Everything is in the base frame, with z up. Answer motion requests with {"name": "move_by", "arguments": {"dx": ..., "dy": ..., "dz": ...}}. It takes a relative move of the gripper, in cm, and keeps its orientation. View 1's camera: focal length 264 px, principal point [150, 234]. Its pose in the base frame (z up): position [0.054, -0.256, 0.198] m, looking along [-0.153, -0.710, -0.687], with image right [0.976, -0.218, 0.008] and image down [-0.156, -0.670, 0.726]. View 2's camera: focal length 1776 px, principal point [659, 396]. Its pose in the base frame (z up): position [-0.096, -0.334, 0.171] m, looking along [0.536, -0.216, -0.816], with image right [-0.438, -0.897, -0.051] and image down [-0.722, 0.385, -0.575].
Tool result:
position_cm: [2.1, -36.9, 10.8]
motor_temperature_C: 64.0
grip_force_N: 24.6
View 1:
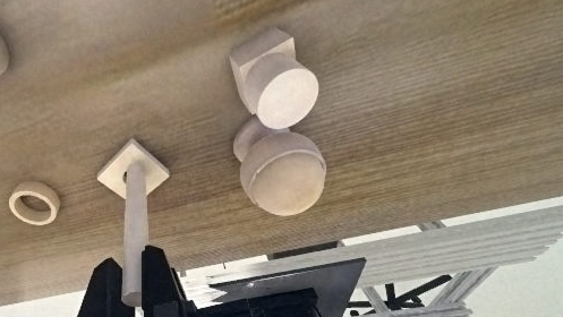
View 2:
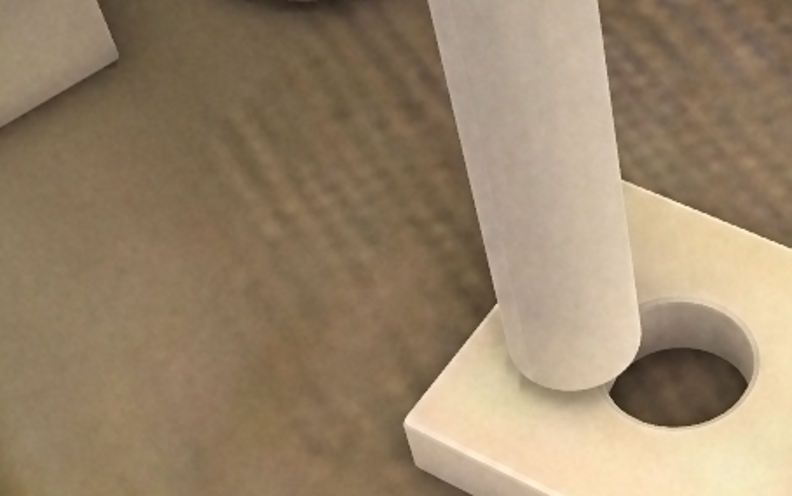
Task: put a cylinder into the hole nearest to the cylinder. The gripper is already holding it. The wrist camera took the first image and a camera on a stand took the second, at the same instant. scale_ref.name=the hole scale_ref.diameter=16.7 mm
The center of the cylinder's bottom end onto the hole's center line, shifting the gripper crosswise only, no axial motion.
{"name": "move_by", "arguments": {"dx": -0.5, "dy": -1.0, "dz": 0.0}}
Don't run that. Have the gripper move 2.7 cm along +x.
{"name": "move_by", "arguments": {"dx": 2.7, "dy": 0.0, "dz": 0.0}}
